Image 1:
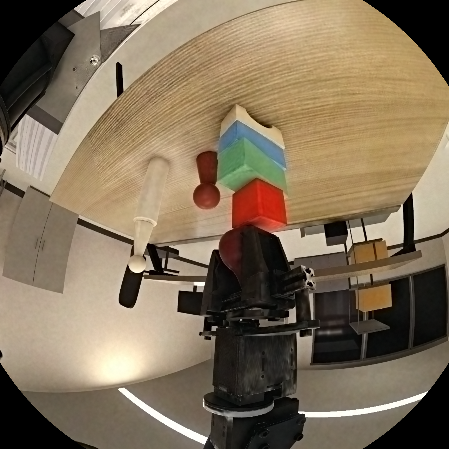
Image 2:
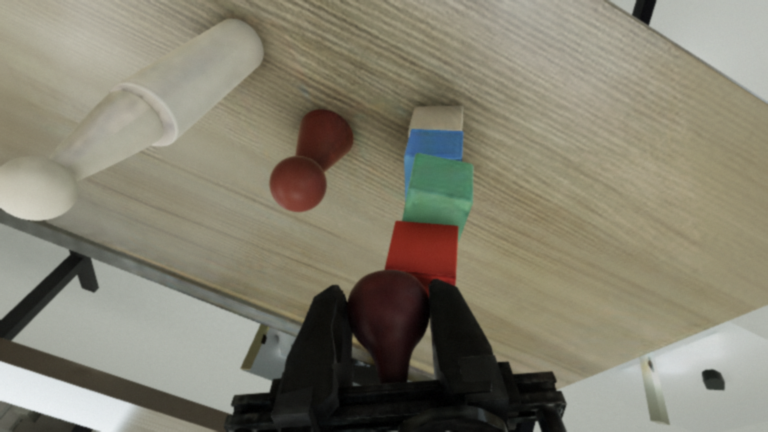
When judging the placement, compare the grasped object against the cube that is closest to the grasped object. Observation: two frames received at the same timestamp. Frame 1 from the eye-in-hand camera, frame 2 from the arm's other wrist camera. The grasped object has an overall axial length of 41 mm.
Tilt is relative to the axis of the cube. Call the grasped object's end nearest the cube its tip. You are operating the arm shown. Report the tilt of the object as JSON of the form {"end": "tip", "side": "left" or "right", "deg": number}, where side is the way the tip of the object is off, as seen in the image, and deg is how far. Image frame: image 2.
{"end": "tip", "side": "left", "deg": 13}

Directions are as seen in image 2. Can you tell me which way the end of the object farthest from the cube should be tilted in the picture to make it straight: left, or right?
Left

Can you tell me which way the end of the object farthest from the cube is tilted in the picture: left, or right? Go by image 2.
Right

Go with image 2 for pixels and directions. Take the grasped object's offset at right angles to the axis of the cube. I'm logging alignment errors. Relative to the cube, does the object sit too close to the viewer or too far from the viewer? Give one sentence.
It sits too close to the viewer.

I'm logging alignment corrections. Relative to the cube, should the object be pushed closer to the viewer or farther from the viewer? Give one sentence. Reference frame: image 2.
It should be pushed farther from the viewer.

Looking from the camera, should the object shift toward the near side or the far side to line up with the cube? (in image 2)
Far side

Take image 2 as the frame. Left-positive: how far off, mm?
14.0 mm
